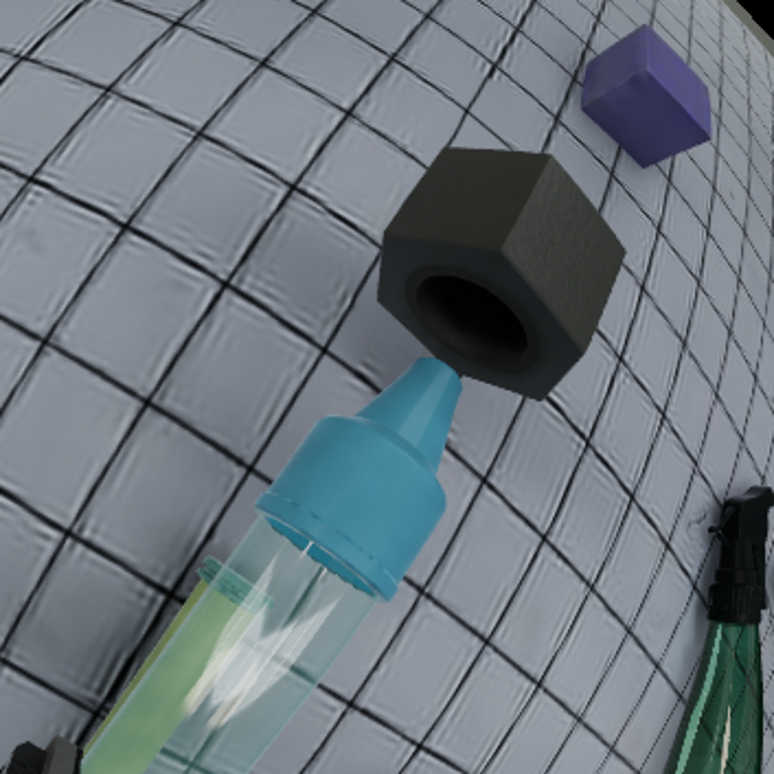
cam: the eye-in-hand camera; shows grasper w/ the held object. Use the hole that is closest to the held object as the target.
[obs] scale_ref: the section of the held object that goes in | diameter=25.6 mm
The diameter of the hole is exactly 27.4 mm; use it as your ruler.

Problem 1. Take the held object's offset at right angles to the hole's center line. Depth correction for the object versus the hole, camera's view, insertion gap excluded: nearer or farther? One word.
nearer
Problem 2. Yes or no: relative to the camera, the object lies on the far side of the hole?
Yes
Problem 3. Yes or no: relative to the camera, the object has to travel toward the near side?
Yes
